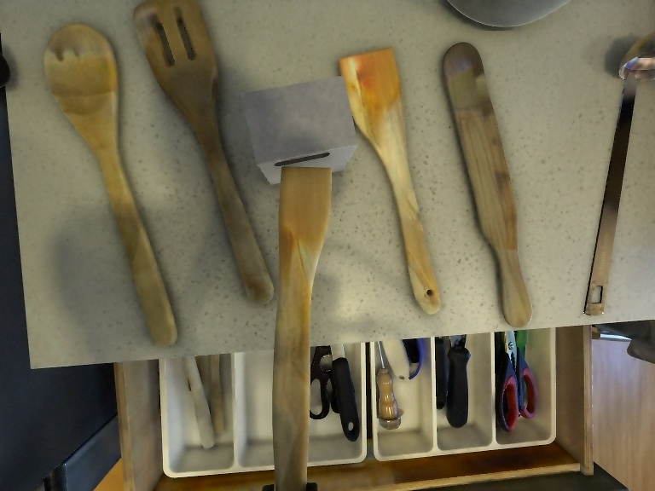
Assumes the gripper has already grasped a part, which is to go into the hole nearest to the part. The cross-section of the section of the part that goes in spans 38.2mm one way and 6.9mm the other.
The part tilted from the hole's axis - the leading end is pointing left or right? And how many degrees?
Right, 11.8 degrees
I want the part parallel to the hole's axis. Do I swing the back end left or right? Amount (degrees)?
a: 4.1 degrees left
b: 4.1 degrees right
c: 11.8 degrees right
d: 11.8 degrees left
c
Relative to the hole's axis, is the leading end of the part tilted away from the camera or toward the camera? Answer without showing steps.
Away
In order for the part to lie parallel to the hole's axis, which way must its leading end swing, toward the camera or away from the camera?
Toward
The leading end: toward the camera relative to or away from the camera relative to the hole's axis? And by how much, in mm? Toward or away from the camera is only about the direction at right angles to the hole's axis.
Hard to tell from this view: somewhere between 3 mm toward and 8 mm away. I'd look again from closer, or from another side.
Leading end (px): (306, 167)
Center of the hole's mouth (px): (302, 159)
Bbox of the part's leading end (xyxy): [281, 164, 331, 170]
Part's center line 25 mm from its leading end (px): (305, 197)
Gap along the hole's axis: 6 mm
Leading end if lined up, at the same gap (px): (304, 167)
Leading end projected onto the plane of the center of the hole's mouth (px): (304, 160)
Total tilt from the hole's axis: 24.8 degrees
